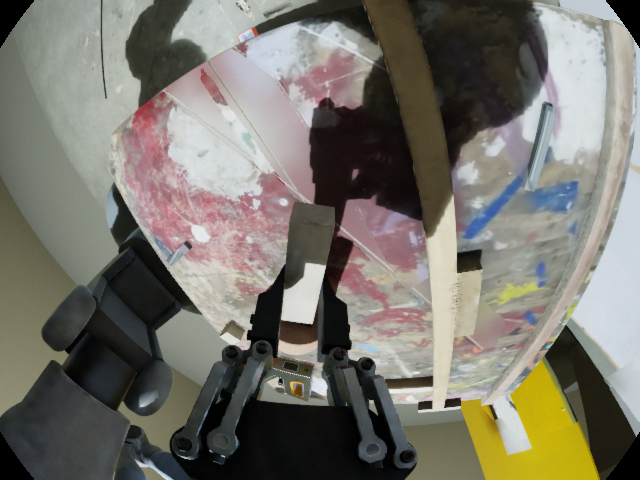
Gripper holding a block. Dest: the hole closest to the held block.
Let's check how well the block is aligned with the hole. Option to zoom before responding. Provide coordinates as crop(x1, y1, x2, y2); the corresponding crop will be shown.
crop(230, 220, 370, 360)
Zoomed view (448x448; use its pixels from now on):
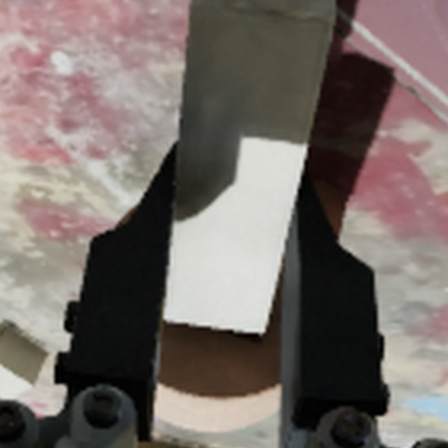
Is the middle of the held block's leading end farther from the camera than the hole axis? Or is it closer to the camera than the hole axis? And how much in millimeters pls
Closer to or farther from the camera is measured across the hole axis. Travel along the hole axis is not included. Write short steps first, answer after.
Leading end at (218, 294), hole at (218, 283)
Gap along the axis ≈ 4.1 mm
Pushed straight in, it lands at (217, 300)
Its miss has a component of 17.5 px closer to the camera
Scale that way ≈ 3.93 px/mm
Offset = 17.5 / 3.93 = 4.5 mm
Answer: Closer, 4.5 mm
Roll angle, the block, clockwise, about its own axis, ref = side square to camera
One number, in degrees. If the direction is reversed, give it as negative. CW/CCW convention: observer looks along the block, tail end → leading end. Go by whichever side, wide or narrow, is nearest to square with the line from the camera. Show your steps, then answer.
Across its leading end, its midline runs from (169, 287) to (267, 301)
Square to the camera, that would run from (169, 286) to (267, 301)
So it's rolled about 1° counterclockwise
Answer: -1
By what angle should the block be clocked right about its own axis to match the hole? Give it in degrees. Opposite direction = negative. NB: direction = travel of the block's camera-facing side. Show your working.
Across its leading end, its midline runs from (169, 287) to (267, 301)
Matched to the hole, that would run from (171, 281) to (266, 307)
So it's rolled about 9° right
Answer: -9
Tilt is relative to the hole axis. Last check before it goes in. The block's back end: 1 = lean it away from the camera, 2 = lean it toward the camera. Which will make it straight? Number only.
2
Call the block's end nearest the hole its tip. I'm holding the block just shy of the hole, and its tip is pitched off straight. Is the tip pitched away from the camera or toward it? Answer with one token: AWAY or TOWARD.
TOWARD
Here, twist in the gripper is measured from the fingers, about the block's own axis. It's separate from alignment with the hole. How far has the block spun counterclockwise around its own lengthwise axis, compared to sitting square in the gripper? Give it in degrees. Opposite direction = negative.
-3
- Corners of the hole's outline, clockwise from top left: (178, 224), (285, 255), (261, 344), (147, 310)
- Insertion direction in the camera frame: [-0.13, 0.60, 0.79]
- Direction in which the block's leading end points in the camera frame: [-0.15, 0.79, 0.59]
